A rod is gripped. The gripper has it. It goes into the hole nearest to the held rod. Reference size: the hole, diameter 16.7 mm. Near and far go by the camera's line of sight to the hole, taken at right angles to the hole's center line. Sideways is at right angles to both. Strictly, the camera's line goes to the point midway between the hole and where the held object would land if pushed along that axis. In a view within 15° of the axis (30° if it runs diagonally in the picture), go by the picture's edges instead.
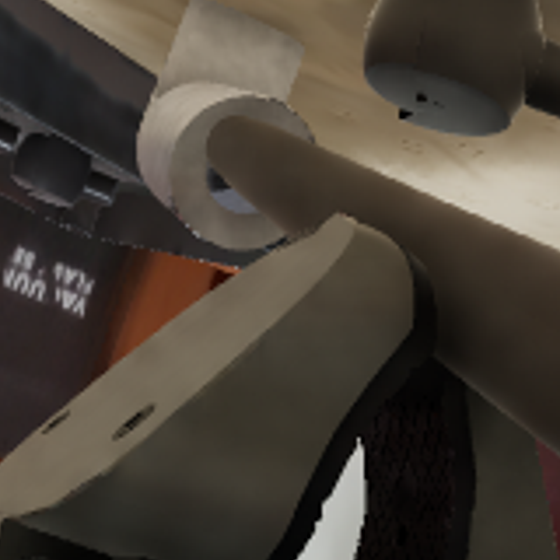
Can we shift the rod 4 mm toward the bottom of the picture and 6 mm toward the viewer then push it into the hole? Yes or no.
No. That move goes the wrong way. Tilt the rod's rear end 3 degrees away from the viewer, pivoting on its leading end. Move the rod 4 mm toward the bottom of the picture and 6 mm away from the viewer. Then guide it straight in.
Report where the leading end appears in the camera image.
(236, 146)
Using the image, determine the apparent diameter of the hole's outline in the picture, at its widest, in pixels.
81
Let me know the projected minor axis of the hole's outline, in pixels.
78
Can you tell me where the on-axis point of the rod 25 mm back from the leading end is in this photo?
(264, 164)
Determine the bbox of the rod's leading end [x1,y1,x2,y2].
[205, 114, 268, 178]
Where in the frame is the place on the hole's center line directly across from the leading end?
(253, 177)
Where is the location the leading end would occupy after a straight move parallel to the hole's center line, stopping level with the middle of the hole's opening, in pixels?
(229, 143)
